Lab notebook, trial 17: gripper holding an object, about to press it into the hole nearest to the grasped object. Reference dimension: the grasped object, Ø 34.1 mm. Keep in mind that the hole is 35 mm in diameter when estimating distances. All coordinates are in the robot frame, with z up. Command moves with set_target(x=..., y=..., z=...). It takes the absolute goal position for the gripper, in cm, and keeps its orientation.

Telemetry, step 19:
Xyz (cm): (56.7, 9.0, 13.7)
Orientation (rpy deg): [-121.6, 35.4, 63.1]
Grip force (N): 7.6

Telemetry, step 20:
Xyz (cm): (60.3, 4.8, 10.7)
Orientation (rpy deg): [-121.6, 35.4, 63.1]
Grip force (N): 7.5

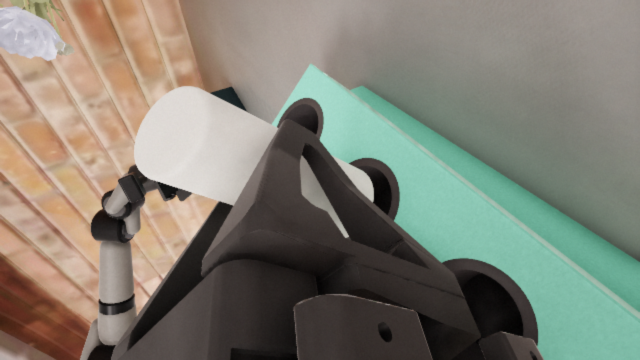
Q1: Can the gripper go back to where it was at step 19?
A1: set_target(x=56.7, y=9.0, z=13.7)
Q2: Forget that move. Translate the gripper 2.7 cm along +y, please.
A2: set_target(x=60.3, y=7.5, z=10.7)
